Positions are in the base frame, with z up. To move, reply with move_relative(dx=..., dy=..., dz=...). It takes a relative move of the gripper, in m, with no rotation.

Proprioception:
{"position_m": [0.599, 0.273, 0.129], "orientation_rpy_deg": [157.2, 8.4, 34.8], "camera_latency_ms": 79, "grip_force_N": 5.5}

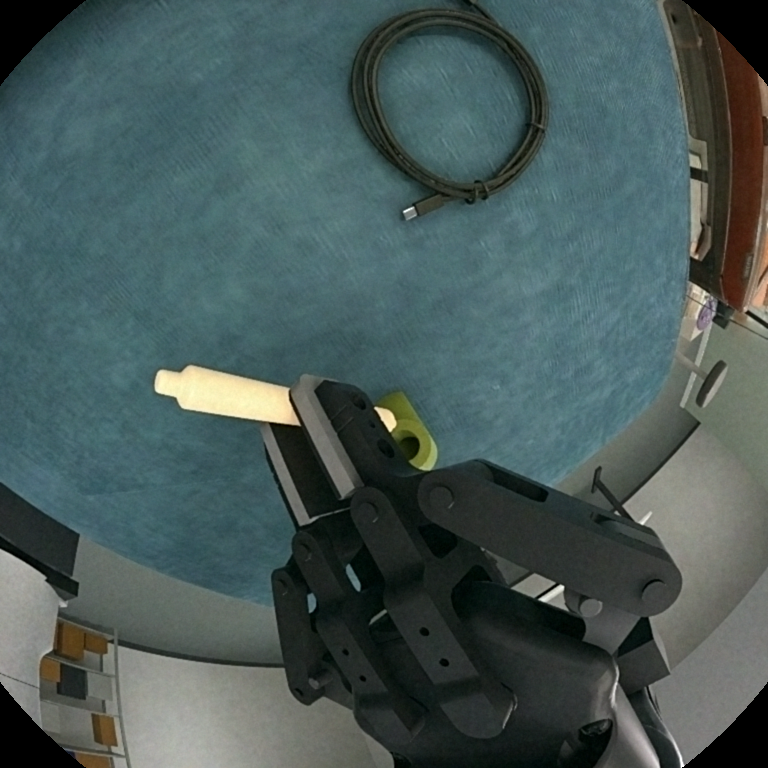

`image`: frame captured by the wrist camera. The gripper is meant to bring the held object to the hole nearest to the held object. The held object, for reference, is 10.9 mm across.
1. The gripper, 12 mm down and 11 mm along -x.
move_relative(dx=-0.011, dy=0.000, dz=-0.012)
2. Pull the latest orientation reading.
[157.2, 8.4, 34.8]
